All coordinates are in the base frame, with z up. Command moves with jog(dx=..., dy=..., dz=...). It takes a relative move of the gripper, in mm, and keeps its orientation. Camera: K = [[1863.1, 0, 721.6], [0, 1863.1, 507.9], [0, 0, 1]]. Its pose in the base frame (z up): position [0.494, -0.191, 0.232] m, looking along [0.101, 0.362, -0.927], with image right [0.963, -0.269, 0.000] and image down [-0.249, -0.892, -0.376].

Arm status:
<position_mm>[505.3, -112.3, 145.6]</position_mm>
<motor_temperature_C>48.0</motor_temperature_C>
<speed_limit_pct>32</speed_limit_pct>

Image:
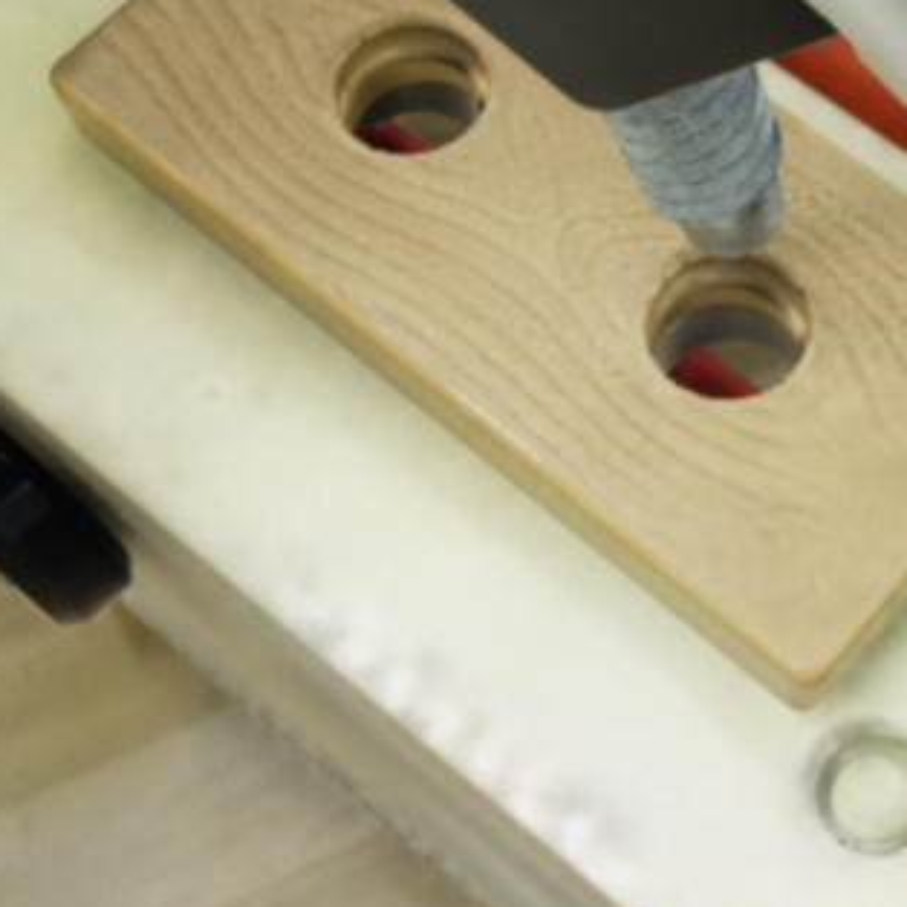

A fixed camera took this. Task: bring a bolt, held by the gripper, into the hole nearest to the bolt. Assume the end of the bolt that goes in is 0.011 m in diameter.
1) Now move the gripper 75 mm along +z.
jog(dx=0.0, dy=0.0, dz=75.0)
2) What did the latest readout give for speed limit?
32%
